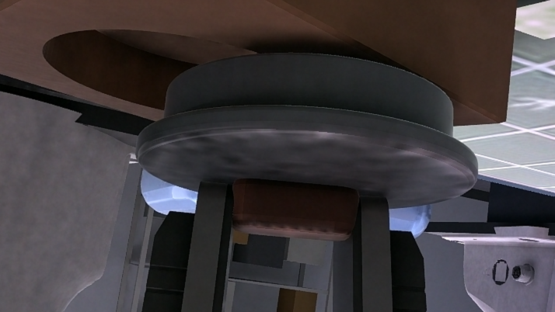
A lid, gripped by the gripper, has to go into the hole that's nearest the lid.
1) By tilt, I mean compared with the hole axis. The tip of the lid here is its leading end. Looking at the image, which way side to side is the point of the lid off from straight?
Left
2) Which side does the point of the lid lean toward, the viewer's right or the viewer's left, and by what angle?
The viewer's left, 3°
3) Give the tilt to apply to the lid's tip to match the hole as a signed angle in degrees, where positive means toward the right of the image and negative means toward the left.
+3°
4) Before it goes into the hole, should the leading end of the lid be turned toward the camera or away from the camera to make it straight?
toward
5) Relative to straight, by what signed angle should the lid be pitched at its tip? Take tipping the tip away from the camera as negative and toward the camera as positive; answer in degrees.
+5°
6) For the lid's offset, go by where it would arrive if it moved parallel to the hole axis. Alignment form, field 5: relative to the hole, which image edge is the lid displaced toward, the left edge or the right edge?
Right edge
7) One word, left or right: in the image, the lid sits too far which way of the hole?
right
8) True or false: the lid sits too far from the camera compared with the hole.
False
